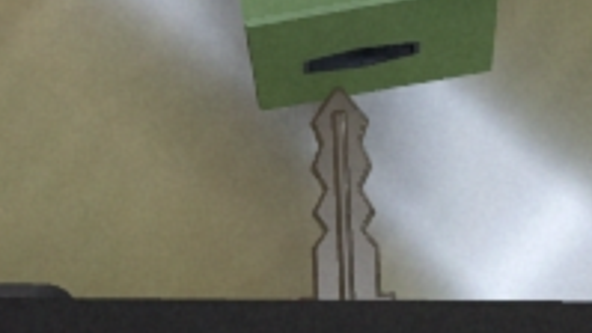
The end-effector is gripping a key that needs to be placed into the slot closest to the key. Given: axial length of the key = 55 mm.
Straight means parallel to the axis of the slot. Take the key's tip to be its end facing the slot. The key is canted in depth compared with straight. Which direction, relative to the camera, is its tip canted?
Toward the camera

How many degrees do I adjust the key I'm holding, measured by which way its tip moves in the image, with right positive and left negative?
-8°

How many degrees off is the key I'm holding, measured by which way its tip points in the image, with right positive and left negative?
8°

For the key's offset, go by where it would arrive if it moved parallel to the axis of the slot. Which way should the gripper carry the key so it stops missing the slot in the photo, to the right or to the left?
It should carry it to the right.

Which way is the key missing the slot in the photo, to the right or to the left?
It's missing it to the left.

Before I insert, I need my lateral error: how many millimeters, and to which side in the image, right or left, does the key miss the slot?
2.5 mm, left
